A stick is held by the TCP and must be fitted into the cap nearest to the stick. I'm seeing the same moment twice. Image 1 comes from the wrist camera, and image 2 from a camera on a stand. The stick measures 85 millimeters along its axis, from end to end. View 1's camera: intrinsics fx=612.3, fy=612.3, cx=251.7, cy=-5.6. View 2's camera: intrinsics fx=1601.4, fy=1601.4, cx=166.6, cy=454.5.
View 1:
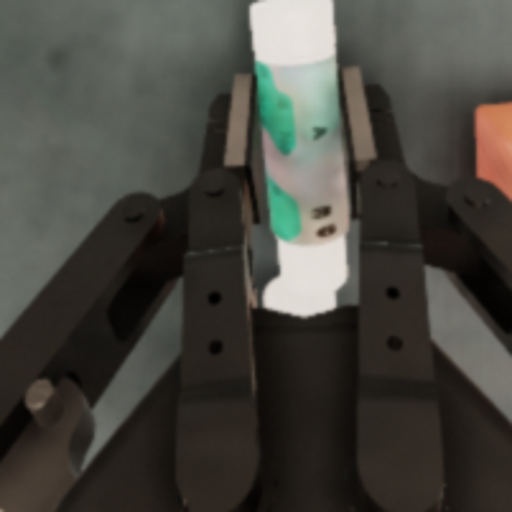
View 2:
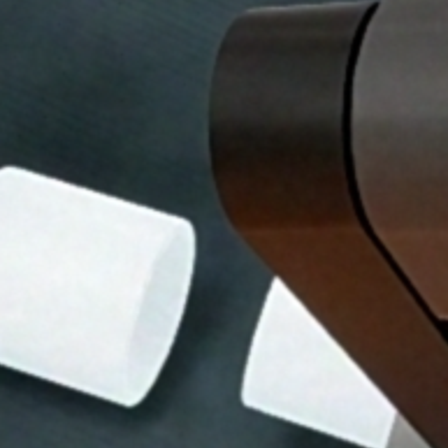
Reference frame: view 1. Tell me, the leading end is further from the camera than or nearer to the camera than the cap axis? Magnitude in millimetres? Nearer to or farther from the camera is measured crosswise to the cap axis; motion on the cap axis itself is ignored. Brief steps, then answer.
View 1: leading end at (314,274), cap at (299,294)
View 2: leading end at (272,319), cap at (159,314)
Let g be the gap along the axis, d the offset away from view 1's camera, and s the offset to the right in view 1
s ≈ 5.2 mm
In view 1 it looks 5.2 mm out along the axis: 0.79 g + 0.61 d - 0.01 s = 5.2
In view 2 it looks -3.4 mm across the axis (down is positive): 0.65 d + 0.76 s = -3.4
Solving: g = 15.4 mm, d = -11.3 mm
=> Nearer, 11.3 mm
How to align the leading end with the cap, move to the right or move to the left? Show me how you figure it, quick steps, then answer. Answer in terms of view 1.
Leading end at (314,274), cap at (299,294)
Gap along the axis ≈ 15.5 mm
Pushed straight in, it lands at (317,318)
Its miss has a component of 16.2 px to the right
Scale that way ≈ 3.13 px/mm
Offset = 16.2 / 3.13 = 5.2 mm
=> Left
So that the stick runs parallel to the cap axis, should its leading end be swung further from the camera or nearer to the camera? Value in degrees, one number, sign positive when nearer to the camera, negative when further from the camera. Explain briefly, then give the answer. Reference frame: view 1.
If it were straight, the stick would be seen about 54° from end-on
It's seen about 56° from end-on
Its back end leans 56 - 54 = 2° further from the camera, so its leading end points nearer to the camera
=> -2
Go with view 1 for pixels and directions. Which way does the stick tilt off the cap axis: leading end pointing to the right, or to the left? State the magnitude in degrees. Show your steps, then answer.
Leading end at (314,274)
50 mm back along its center line: (300,119)
If it were straight, that would be at (303,121)
The difference has a component of 2.5 px to the left
At about 3.45 px/mm, that's 2.5 / 3.45 = 0.7 mm
Its back end leans asin(0.7 / 50) = 1° that way, so its leading end points to the right
=> Right, 1°
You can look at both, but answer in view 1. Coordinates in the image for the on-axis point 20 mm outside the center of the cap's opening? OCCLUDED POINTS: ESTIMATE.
(295,240)
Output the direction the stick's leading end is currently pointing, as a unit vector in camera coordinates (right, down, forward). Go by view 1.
[0.09, 0.98, 0.17]
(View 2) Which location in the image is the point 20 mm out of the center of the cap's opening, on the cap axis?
(315,364)
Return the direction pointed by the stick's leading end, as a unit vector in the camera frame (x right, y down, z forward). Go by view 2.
[-0.93, -0.33, 0.17]
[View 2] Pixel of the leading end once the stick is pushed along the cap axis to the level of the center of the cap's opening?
(145,278)
